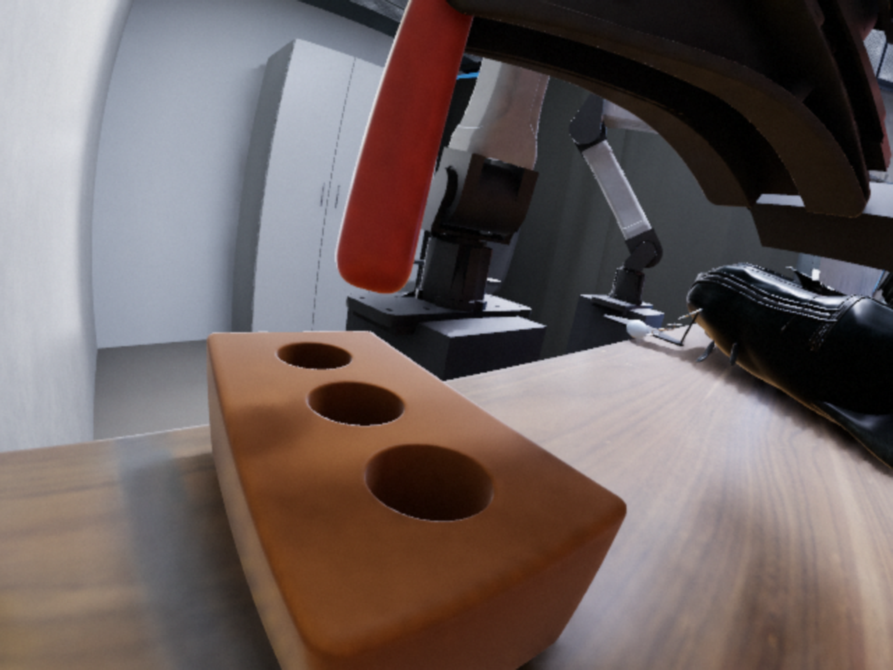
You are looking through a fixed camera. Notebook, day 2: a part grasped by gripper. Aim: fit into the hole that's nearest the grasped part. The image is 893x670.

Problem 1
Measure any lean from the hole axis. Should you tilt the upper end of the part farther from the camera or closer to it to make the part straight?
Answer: closer
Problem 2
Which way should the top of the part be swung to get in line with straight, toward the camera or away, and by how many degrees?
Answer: Toward the camera, 2°
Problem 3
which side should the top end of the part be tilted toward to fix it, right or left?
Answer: left
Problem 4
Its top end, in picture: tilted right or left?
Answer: right
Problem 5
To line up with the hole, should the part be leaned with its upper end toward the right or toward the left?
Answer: Its upper end should be leaned toward the left.
